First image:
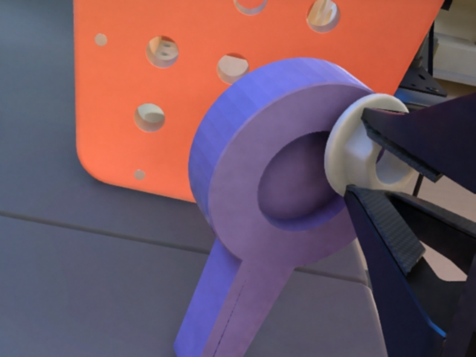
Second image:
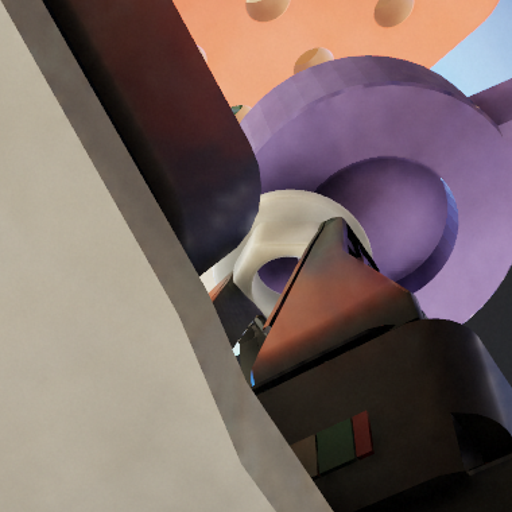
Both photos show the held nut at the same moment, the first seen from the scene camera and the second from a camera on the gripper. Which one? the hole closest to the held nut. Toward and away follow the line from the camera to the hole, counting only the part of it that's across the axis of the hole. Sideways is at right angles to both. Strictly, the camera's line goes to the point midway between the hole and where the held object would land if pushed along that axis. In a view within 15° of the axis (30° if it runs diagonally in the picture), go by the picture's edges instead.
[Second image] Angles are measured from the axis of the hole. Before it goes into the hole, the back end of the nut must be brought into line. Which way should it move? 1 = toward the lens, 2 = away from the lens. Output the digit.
2
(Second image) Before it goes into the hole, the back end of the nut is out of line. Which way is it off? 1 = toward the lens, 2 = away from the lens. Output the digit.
1
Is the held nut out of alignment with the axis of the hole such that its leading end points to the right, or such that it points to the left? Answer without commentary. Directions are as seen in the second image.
right
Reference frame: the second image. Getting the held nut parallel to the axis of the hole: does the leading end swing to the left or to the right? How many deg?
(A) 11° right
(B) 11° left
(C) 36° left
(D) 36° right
B
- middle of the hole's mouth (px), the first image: (310, 183)
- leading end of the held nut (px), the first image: (366, 146)
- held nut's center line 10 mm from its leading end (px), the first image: (389, 157)
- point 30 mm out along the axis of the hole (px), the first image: (359, 237)
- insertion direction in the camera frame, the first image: [-0.36, -0.50, 0.78]
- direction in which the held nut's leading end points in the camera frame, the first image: [-0.52, -0.35, 0.78]
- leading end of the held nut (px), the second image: (292, 261)
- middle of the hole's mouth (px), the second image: (378, 234)
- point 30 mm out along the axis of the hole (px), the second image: (418, 307)
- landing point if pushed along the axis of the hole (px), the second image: (287, 246)
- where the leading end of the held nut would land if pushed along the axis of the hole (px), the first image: (355, 136)
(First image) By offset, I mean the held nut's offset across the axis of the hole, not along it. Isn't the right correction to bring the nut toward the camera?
No
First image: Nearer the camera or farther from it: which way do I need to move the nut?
Farther from it.
